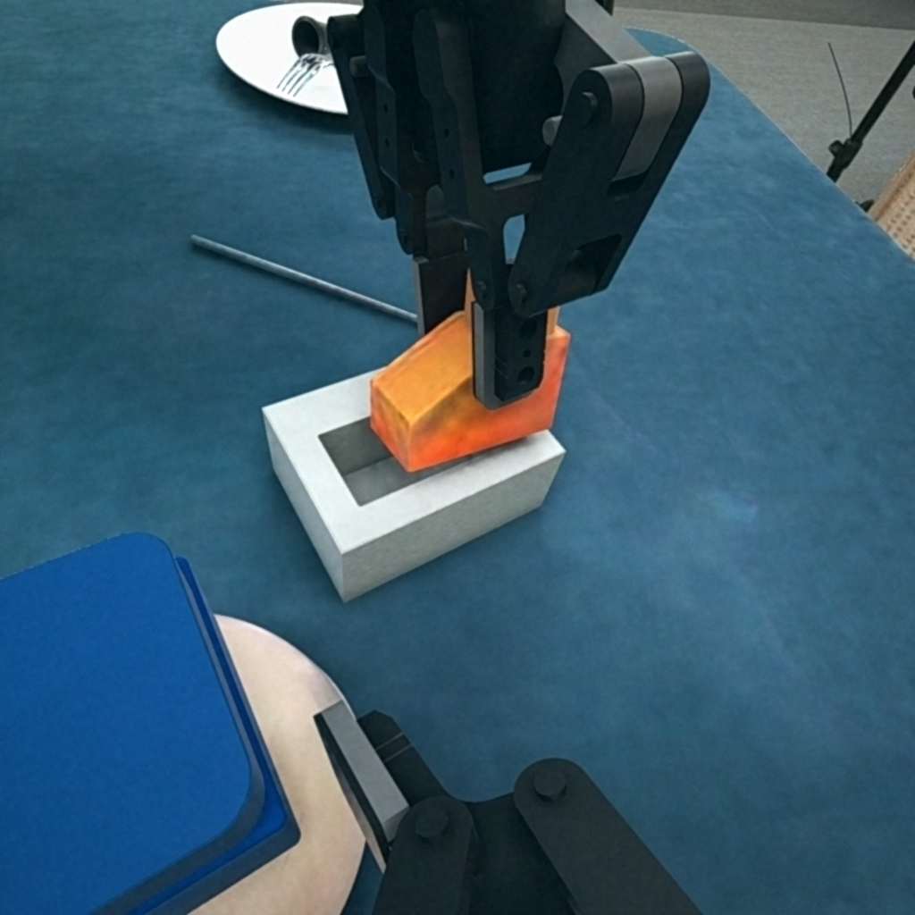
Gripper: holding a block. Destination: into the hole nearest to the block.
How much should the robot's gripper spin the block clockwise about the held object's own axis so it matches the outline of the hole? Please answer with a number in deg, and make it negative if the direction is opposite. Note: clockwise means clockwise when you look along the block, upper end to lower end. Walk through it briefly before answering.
Across its lower end, its midline runs from [388, 447] to [528, 408]
Matched to the hole, that would run from [389, 449] to [526, 406]
So it's rolled about 2° clockwise
=> -2
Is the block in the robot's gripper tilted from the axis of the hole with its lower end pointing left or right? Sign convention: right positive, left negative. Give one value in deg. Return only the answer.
5
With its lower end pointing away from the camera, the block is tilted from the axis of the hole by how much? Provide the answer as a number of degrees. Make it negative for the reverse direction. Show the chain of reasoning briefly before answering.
If it were straight, the block would be seen about 40° from end-on
It's seen about 56° from end-on
Its upper end leans 56 - 40 = 16° farther from the camera, so its lower end points closer to the camera
=> -16
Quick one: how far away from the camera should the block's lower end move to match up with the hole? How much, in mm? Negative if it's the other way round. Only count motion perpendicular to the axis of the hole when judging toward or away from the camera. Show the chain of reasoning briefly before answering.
Lower end at [462, 426], hole at [417, 438]
Gap along the axis ≈ 8.7 mm
Pushed straight in, it lands at [459, 441]
Its miss has a component of 4.7 px farther from the camera
Scale that way ≈ 2.02 px/mm
Offset = 4.7 / 2.02 = 2.3 mm
=> -2.3
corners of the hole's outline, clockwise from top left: [316, 435], [465, 381], [513, 441], [359, 507]
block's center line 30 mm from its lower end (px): [469, 355]
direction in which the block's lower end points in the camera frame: [-0.07, 0.79, 0.61]
